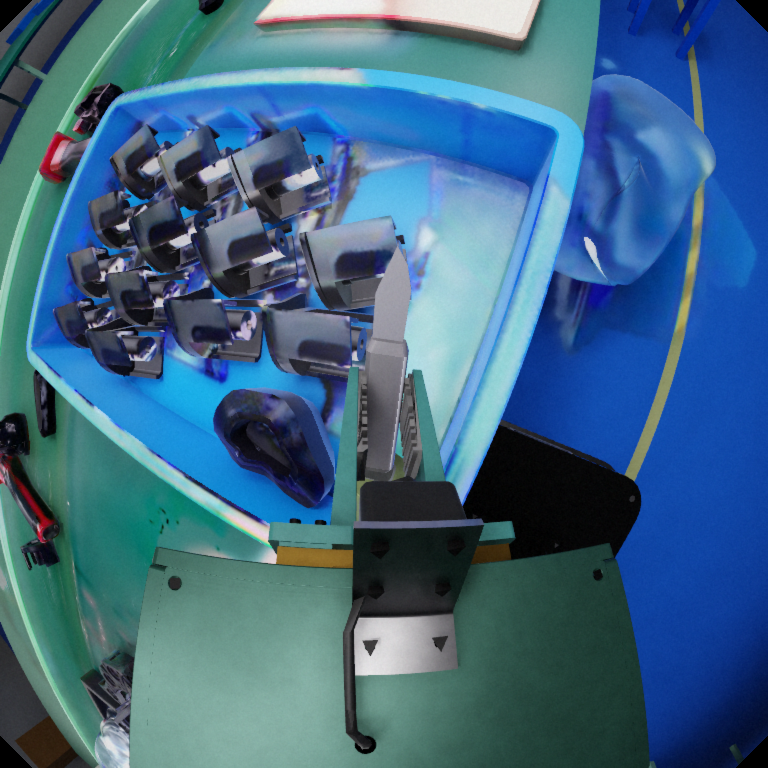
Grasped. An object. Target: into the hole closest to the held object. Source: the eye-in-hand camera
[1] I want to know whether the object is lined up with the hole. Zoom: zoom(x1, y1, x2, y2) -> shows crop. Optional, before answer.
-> zoom(280, 320, 460, 500)
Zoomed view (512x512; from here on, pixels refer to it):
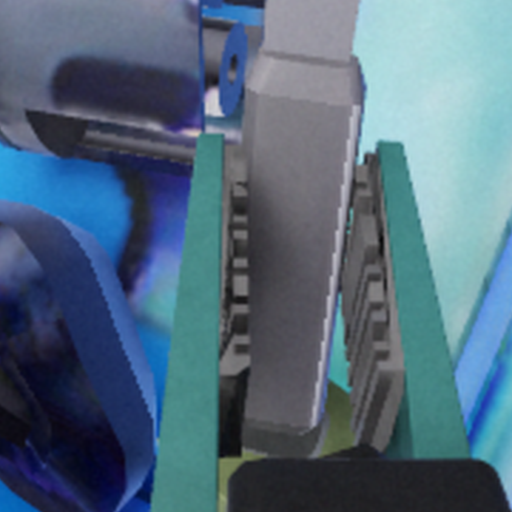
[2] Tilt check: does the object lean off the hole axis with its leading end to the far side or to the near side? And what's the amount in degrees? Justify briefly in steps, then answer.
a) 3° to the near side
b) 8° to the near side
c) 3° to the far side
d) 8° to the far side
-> If it were straight, the object would be seen about 41° from end-on
It's seen about 44° from end-on
Its back end leans 44 - 41 = 3° to the far side, so its leading end points to the near side
Answer: a
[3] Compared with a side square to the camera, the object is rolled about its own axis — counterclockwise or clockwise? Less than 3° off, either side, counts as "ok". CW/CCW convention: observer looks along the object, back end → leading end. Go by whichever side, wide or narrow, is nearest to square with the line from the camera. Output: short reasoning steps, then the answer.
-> Across its leading end, its midline runs from [235, 409] to [314, 423]
Square to the camera, that would run from [234, 412] to [315, 420]
So it's rolled about 6° clockwise
Answer: clockwise
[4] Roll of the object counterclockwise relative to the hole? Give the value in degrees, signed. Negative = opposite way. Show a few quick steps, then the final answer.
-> Across its leading end, its midline runs from [235, 409] to [314, 423]
Matched to the hole, that would run from [236, 406] to [314, 425]
So it's rolled about 5° counterclockwise
Answer: 5
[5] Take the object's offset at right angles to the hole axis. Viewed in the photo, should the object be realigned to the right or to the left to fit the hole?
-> Left
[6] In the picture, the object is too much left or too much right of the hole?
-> Too much right
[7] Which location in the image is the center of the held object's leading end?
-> [274, 416]
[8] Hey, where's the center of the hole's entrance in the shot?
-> [265, 422]
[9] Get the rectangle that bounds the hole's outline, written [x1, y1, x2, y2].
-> [200, 383, 328, 464]
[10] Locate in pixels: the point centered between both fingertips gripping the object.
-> [294, 192]
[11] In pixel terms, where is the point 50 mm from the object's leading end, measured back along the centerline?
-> [295, 200]
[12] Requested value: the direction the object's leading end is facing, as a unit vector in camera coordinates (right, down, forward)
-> [-0.08, 0.84, 0.54]
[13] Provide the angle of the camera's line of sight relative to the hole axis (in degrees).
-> 41°
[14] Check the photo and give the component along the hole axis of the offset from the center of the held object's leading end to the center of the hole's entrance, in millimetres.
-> 3.1 mm
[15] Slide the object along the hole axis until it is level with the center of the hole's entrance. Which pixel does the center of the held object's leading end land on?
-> [273, 426]
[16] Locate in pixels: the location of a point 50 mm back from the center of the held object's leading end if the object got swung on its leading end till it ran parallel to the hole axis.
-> [295, 208]
